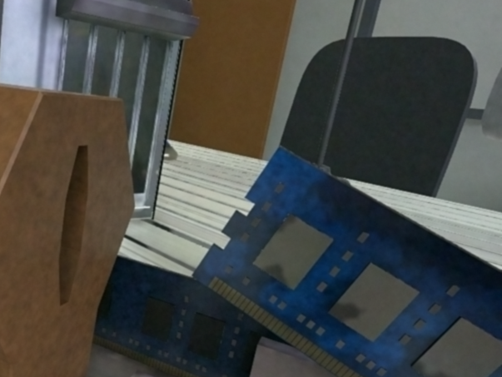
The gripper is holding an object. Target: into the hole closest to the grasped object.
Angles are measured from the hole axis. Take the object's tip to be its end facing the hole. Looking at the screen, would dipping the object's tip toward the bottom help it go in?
Yes

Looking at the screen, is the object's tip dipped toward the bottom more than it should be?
No

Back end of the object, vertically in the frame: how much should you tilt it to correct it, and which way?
19.4°, up

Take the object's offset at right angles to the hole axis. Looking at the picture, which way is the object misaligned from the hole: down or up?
Up

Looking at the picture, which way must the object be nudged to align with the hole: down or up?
Down

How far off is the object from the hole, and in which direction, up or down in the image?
11 mm up

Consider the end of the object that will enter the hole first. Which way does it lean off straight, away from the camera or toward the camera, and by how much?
Toward the camera, 9.9°

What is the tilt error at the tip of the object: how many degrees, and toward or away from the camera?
9.9° toward the camera

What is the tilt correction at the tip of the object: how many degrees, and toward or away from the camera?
9.9° away from the camera

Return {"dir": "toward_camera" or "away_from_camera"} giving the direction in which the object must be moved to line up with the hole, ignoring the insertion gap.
{"dir": "toward_camera"}

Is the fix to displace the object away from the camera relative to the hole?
No
